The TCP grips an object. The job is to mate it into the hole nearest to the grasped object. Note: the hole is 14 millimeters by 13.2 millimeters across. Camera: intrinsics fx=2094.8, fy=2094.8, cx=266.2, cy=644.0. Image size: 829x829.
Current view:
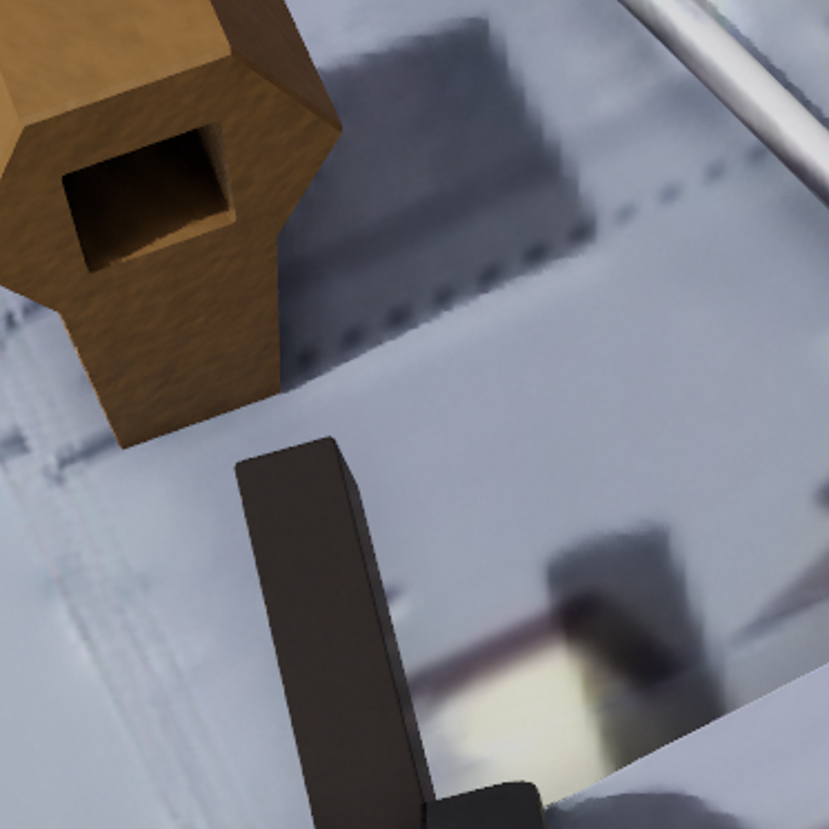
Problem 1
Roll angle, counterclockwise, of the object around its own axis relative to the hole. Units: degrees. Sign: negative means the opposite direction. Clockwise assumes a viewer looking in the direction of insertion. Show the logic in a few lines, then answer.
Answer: Across its leading end, its midline runs from (247, 486) to (346, 457)
Matched to the hole, that would run from (245, 482) to (347, 461)
So it's rolled about 10° counterclockwise
Answer: 10
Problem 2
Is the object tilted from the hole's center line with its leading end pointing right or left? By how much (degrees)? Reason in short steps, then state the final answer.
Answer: Leading end at (296, 472)
20 mm back along its center line: (350, 718)
If it were straight, that would be at (394, 706)
The difference has a component of 45.1 px left
At about 14.15 px/mm, that's 45.1 / 14.15 = 3.2 mm
Its back end leans asin(3.2 / 20) = 9° that way, so its leading end points right
Answer: 9° right
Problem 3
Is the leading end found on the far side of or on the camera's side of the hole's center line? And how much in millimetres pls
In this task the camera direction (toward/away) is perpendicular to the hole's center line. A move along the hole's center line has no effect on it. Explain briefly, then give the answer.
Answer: Leading end at (296, 472), hole at (152, 199)
Gap along the axis ≈ 28.7 mm
Pushed straight in, it lands at (172, 174)
Its miss has a component of 16.1 px towards the camera
Scale that way ≈ 7.32 px/mm
Offset = 16.1 / 7.32 = 2.2 mm
Answer: 2.2 mm to the camera's side
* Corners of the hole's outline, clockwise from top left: (60, 176), (220, 120), (236, 221), (88, 274)
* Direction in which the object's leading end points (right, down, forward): [-0.19, -0.90, 0.39]
